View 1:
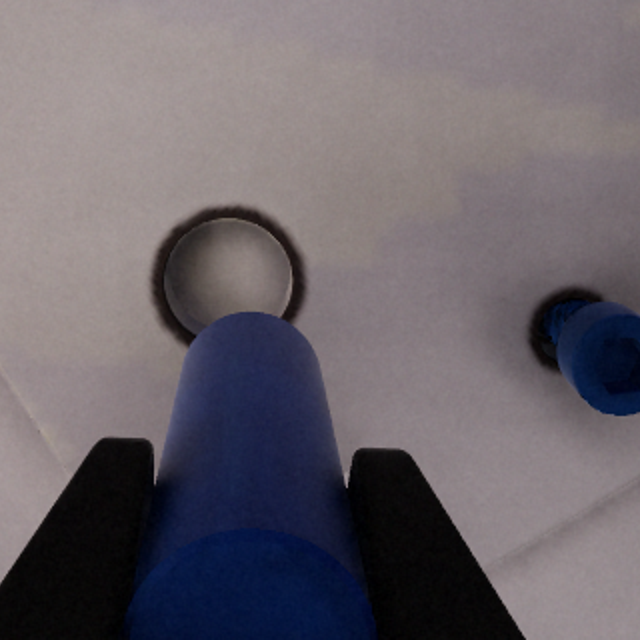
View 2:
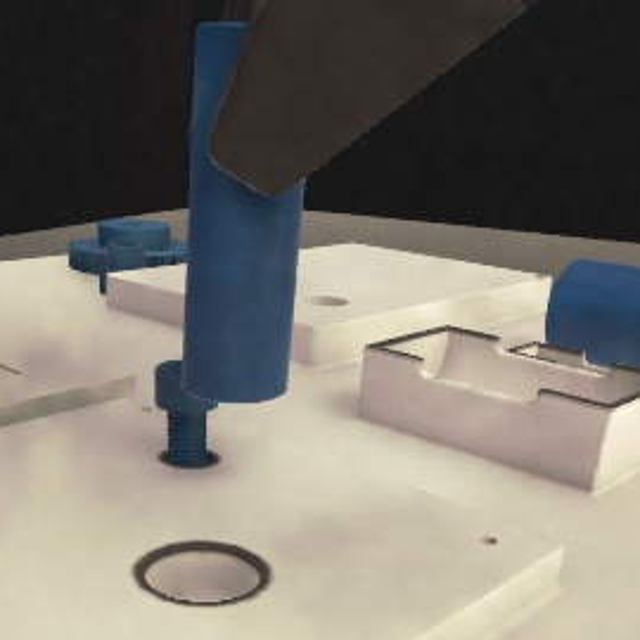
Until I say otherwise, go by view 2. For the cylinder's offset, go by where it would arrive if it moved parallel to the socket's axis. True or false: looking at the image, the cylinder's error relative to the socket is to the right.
True

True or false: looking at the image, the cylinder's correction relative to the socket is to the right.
False

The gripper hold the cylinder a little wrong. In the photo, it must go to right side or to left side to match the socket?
Left side

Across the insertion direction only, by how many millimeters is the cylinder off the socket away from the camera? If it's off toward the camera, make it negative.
+4.3 mm

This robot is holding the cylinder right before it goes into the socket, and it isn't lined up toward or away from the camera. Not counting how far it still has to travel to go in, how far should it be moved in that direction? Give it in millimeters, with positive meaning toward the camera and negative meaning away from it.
+4.3 mm
